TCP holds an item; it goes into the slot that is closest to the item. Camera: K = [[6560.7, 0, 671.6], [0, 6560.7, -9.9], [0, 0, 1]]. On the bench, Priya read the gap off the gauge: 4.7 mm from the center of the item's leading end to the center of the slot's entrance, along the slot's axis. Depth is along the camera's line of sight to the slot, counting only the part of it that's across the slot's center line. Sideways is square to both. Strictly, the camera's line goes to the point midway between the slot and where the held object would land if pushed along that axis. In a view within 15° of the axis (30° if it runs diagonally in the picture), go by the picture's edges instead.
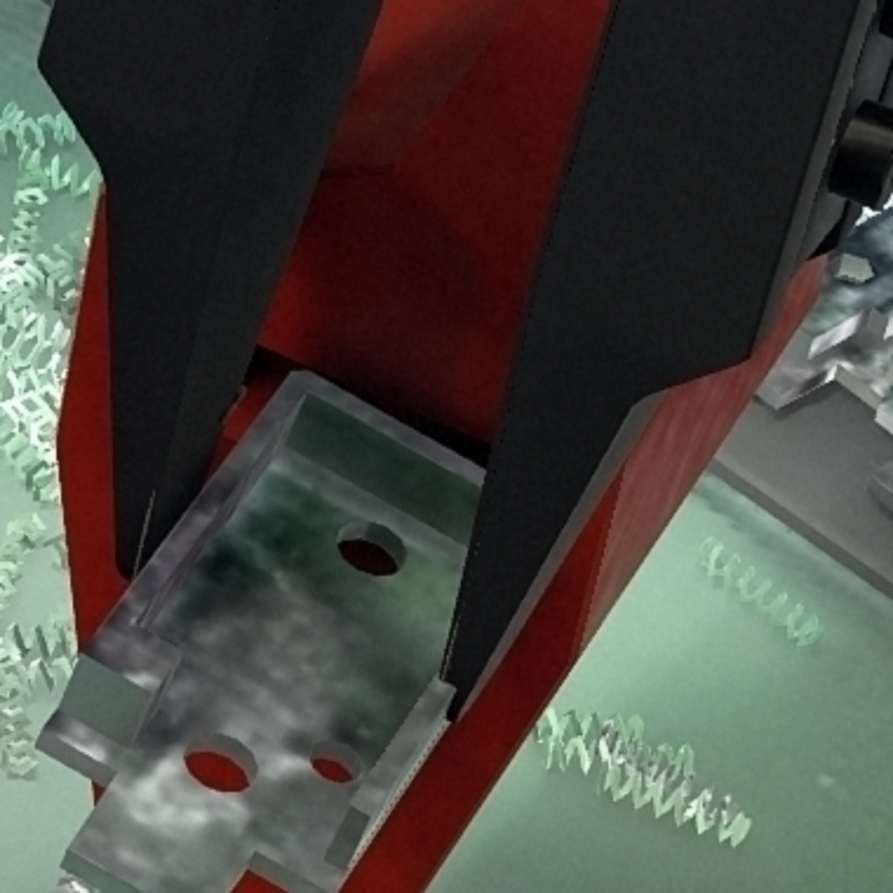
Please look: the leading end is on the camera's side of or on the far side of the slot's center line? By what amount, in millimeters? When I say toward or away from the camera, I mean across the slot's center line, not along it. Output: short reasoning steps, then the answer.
Leading end at (417, 476), slot at (335, 430)
Gap along the axis ≈ 4.7 mm
Pushed straight in, it lands at (449, 432)
Its miss has a component of 66.1 px towards the camera
Scale that way ≈ 12.19 px/mm
Offset = 66.1 / 12.19 = 5.4 mm
Final answer: camera's side, 5.4 mm
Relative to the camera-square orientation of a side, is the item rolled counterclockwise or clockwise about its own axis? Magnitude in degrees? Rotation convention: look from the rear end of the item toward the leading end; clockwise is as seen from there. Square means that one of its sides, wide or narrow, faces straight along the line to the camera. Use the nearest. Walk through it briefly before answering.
Across its leading end, its midline runs from (280, 400) to (555, 553)
Square to the camera, that would run from (288, 385) to (546, 568)
So it's rolled about 8° counterclockwise
Final answer: counterclockwise, 8 deg
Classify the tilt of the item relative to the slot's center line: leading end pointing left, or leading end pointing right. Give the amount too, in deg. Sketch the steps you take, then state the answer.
Leading end at (417, 476)
30 mm back along its center line: (202, 781)
If it were straight, that would be at (197, 782)
The difference has a component of 4.0 px right
At about 18.1 px/mm, that's 4.0 / 18.1 = 0.2 mm
Its rear end leans asin(0.2 / 30) = 0° that way
Final answer: 0 deg
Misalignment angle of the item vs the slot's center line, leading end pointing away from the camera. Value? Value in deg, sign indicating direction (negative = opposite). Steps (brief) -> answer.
If it were straight, the item would be seen about 44° from end-on
It's seen about 43° from end-on
Its rear end leans 44 - 43 = 1° towards the camera, so its leading end points away from the camera
Final answer: 1
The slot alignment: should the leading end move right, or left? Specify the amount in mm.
left, 5.6 mm
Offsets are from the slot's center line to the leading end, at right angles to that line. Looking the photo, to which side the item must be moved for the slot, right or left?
Left
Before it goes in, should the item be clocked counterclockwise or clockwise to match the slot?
counterclockwise
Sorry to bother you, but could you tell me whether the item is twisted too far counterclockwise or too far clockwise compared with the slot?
Clockwise
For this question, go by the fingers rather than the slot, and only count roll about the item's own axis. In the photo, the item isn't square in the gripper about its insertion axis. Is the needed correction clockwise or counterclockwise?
Counterclockwise
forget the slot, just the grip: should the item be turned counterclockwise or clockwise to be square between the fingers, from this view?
counterclockwise
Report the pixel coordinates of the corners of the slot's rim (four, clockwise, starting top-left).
(195, 317), (497, 446), (475, 543), (176, 415)
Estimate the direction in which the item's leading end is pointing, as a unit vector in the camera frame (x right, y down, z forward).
[0.37, -0.50, 0.78]
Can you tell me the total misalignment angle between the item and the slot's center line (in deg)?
1 deg
